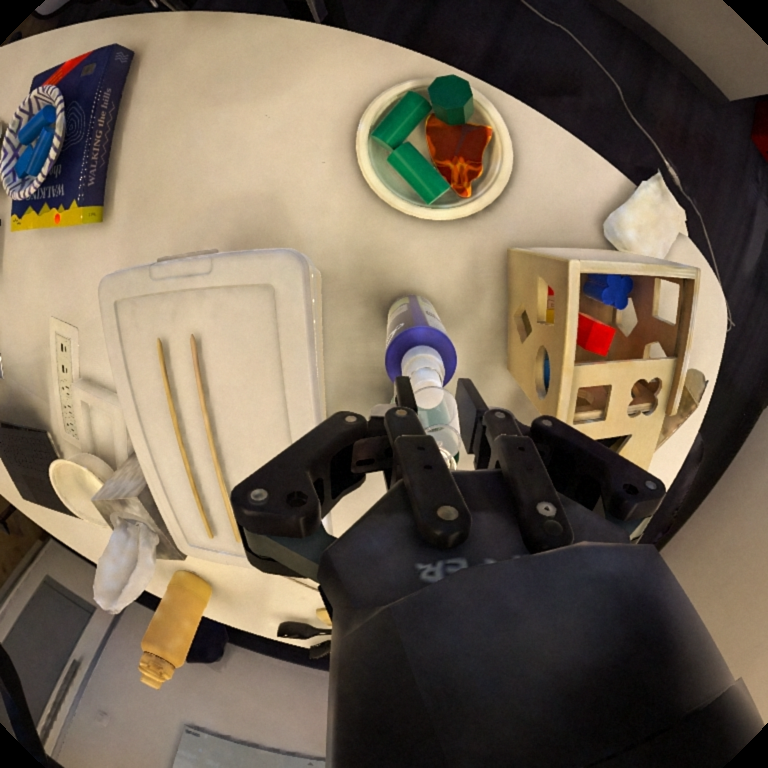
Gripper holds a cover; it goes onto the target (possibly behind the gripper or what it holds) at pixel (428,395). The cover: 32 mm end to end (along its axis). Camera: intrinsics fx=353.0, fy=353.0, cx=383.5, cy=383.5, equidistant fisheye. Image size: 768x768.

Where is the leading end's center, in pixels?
[431, 409]

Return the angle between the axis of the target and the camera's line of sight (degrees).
27

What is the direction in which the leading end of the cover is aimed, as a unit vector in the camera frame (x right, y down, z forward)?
[0.01, -0.40, 0.92]

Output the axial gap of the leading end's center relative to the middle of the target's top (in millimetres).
21.9

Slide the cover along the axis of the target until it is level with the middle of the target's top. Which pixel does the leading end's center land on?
[427, 390]

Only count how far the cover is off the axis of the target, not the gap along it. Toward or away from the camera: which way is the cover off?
Toward the camera

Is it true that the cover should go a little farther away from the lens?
Yes

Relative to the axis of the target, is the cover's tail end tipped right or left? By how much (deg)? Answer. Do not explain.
1 degree right

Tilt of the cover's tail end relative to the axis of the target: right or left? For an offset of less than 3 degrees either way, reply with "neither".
neither

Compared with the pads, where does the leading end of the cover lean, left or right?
Right

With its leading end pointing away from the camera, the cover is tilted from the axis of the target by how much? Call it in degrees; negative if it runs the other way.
1

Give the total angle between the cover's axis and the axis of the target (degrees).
1
